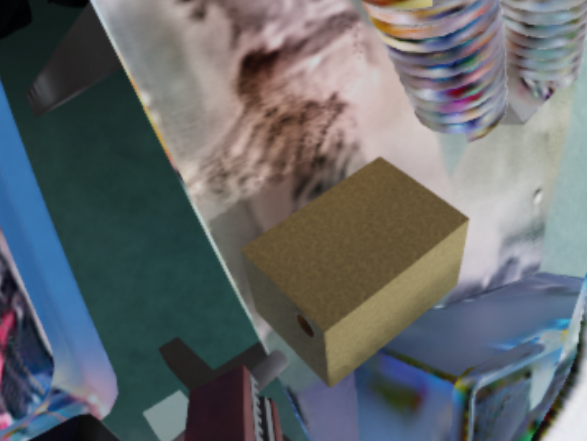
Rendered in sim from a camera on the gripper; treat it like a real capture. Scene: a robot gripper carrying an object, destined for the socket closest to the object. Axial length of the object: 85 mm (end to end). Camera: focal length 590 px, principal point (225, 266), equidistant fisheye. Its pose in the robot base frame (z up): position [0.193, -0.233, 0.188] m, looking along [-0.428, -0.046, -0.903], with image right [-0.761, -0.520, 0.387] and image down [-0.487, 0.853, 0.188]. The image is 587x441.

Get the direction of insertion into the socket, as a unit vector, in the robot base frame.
[-0.45, -0.89, 0.00]
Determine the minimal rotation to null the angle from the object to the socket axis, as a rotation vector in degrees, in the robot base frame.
[2, -1, -9]
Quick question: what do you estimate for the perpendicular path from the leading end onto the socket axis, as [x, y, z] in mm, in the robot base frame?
[4.1, -2.1, 1.4]
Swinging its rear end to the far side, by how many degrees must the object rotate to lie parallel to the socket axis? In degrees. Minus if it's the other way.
-7
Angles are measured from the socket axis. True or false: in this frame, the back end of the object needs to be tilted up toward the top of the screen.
True
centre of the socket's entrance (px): (305, 326)
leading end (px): (285, 354)
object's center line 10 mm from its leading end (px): (260, 376)
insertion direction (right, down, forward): [0.81, -0.54, 0.23]
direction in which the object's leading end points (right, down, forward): [0.74, -0.66, 0.14]
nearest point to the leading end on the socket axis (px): (281, 343)
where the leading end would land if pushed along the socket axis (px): (308, 336)
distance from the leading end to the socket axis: 4.8 mm
